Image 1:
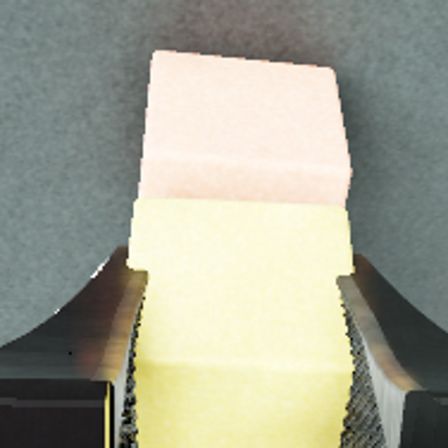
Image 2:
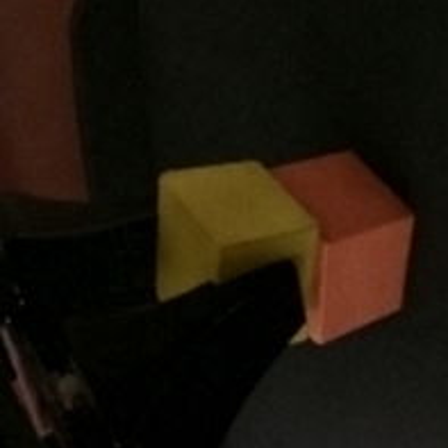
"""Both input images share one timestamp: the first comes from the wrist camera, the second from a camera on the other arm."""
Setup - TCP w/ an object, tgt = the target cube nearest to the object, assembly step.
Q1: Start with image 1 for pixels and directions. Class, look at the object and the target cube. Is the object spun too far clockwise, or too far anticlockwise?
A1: anticlockwise

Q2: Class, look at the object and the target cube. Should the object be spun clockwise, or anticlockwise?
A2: clockwise

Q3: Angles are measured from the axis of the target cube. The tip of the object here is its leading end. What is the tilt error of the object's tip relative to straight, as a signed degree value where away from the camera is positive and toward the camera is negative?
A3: -6°

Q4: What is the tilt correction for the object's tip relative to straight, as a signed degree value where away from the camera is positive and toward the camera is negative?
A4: +6°
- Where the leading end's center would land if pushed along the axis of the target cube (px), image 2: (288, 246)
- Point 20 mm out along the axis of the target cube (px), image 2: (233, 278)
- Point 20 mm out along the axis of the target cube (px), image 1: (236, 325)
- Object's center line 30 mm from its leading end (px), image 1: (234, 418)
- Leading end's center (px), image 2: (280, 248)
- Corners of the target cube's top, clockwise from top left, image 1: (143, 150), (353, 171), (319, 330), (127, 313)
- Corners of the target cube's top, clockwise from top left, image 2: (262, 169), (326, 243), (319, 346), (255, 272)
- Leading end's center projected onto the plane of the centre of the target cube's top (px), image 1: (235, 263)
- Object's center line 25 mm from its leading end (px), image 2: (211, 265)
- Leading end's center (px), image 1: (235, 274)

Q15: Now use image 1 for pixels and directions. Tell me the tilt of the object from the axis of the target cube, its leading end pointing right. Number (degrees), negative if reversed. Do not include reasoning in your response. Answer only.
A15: 1

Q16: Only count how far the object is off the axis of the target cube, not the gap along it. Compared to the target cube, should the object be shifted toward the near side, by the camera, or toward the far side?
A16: Toward the near side, 4 mm.

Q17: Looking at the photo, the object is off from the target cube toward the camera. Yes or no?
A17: No
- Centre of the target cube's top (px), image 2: (288, 259)
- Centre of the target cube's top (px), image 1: (236, 245)

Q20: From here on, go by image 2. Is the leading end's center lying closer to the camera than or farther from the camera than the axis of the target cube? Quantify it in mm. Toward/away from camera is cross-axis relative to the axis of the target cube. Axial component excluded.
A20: Closer, 2 mm

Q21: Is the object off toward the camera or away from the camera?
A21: toward the camera
